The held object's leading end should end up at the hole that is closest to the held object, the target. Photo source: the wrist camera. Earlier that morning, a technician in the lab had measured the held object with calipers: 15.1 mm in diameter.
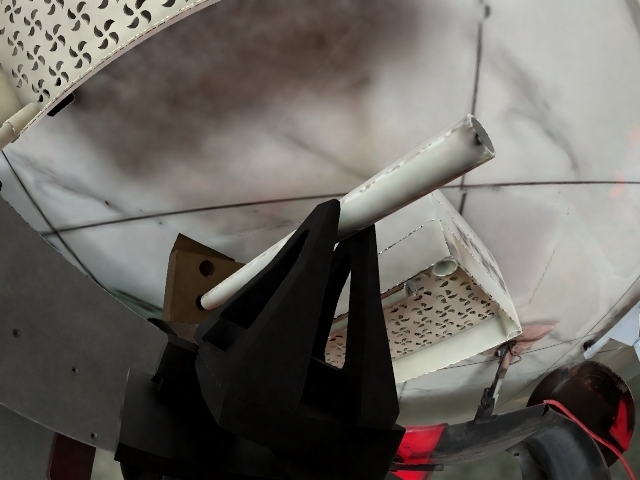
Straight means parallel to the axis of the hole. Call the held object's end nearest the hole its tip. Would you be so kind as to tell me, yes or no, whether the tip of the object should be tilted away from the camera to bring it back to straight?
No

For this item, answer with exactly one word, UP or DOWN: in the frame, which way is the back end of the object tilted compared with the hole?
UP

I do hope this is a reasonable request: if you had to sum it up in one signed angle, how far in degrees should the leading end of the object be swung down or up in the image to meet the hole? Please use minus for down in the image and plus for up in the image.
+8°

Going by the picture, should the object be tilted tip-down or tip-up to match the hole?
tip-up
